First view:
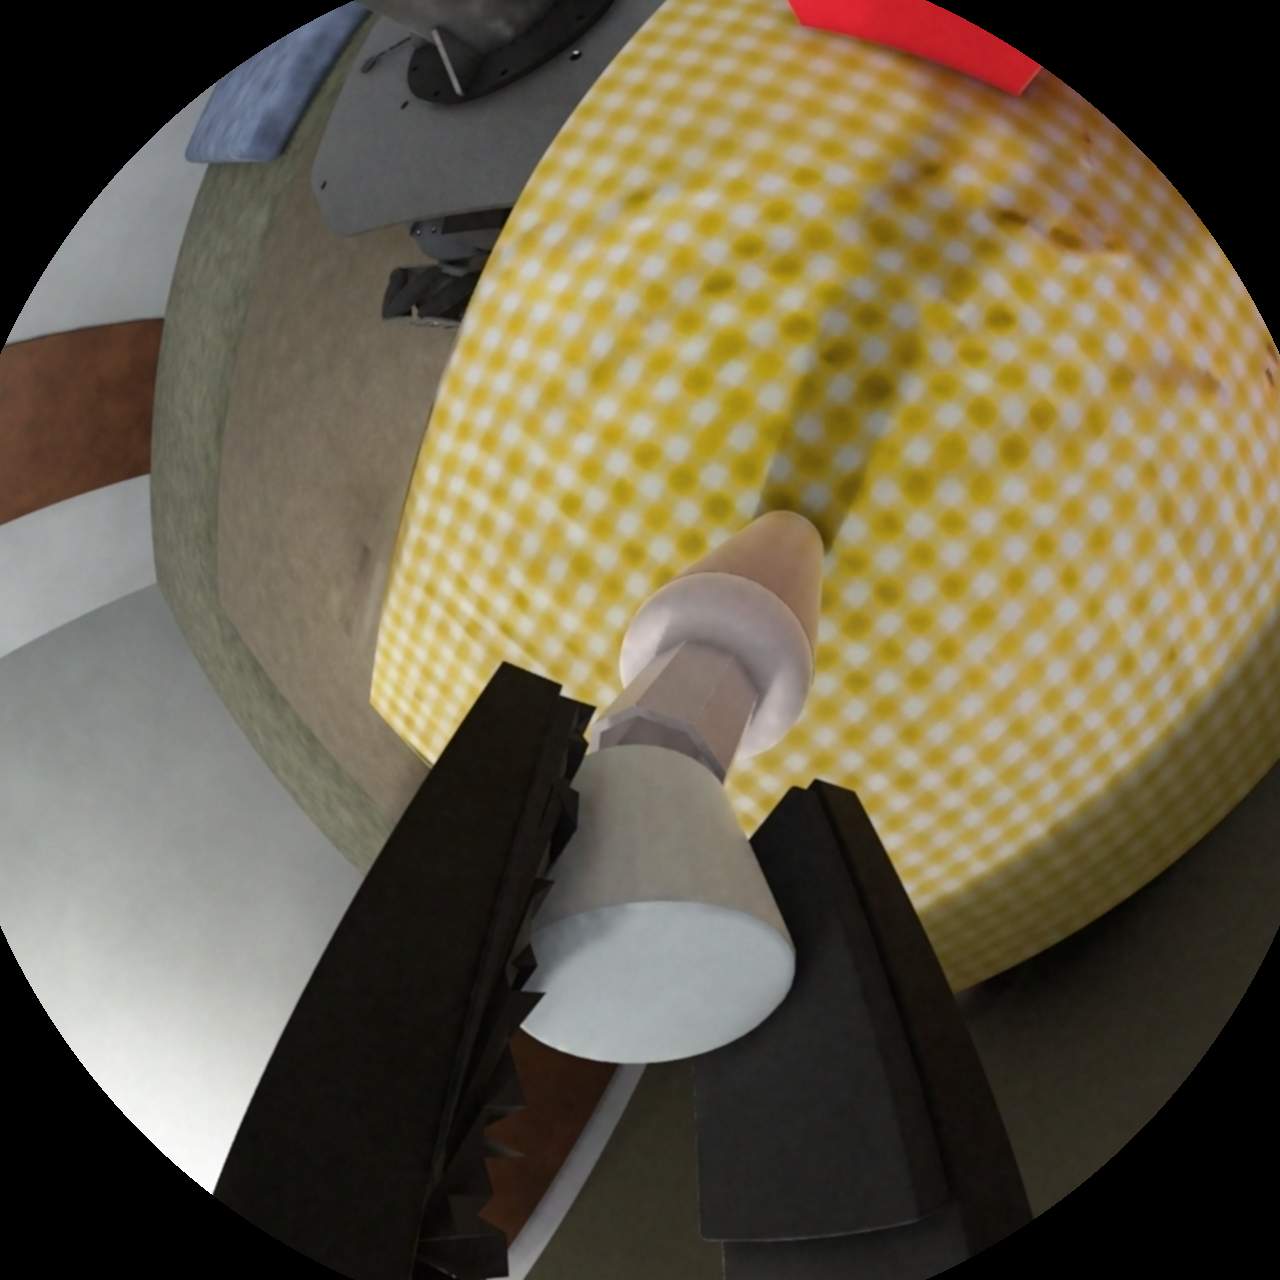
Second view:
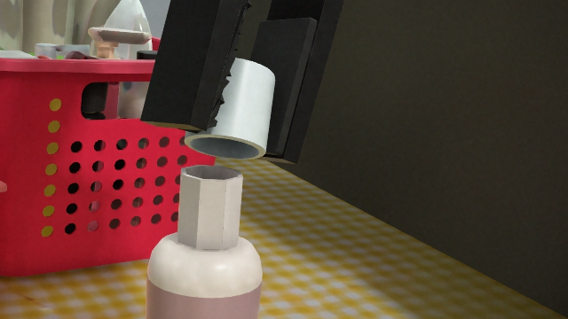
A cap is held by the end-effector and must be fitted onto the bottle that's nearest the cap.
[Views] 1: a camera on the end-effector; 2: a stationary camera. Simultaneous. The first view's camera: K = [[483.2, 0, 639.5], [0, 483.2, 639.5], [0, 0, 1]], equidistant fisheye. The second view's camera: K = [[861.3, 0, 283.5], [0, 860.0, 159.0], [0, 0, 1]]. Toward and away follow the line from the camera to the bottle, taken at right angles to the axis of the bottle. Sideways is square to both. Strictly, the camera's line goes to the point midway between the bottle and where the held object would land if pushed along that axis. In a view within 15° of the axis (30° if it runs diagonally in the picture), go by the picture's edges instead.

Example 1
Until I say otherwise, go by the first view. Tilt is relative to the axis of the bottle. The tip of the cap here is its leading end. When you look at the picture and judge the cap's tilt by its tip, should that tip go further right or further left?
The tip should go further right.

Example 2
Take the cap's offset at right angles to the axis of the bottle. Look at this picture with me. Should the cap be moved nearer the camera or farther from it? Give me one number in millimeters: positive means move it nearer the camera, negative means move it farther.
+3.0 mm

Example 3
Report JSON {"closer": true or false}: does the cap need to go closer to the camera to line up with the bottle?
{"closer": true}

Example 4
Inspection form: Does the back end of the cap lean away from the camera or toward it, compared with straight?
The back end leans 21° toward the camera.

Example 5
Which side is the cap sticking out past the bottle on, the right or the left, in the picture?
right
